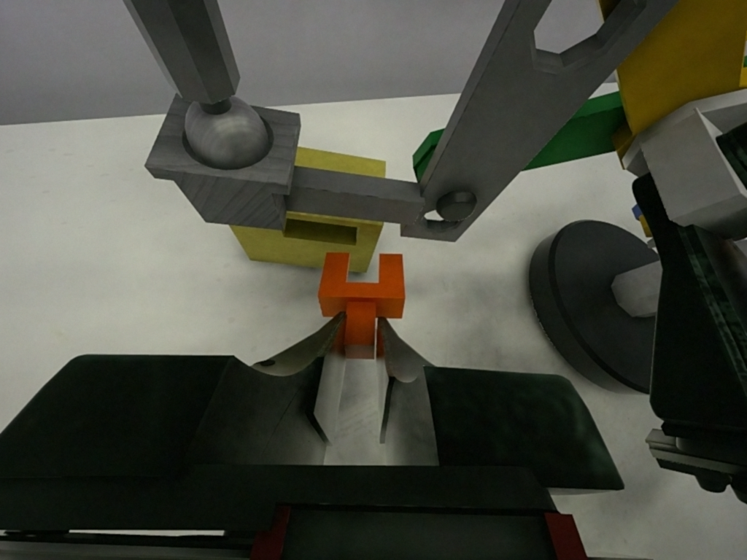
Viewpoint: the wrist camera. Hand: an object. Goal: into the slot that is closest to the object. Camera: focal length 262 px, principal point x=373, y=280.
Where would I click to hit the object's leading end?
x=364, y=264
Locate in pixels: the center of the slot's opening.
x=319, y=232
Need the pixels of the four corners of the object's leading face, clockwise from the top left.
x=326, y=251, x=402, y=253, x=399, y=275, x=330, y=274
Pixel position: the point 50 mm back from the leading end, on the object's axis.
x=360, y=331
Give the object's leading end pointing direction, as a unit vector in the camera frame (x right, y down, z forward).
[0.03, -0.76, 0.65]
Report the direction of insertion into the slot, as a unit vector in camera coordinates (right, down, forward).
[0.04, -0.92, 0.38]
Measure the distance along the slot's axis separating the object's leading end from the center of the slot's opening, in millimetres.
20.4 mm
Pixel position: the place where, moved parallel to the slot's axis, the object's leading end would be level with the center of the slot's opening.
x=366, y=237
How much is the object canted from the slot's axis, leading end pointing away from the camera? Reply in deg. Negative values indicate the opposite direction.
18
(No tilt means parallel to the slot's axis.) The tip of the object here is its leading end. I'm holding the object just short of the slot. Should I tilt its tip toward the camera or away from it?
Toward the camera.
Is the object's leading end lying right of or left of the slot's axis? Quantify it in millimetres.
right, 31.6 mm
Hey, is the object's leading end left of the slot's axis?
no
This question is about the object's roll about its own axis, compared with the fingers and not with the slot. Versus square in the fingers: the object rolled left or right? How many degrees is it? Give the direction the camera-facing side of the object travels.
left, 1°
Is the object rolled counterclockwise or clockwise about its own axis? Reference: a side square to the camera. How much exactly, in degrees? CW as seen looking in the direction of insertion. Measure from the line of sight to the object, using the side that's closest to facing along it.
counterclockwise, 4°
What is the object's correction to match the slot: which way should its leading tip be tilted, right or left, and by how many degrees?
Left, 2 degrees
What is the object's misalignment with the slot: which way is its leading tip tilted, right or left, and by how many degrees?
Right, 2 degrees
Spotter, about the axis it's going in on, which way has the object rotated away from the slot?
Counterclockwise
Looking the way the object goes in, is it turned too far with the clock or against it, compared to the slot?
Against it
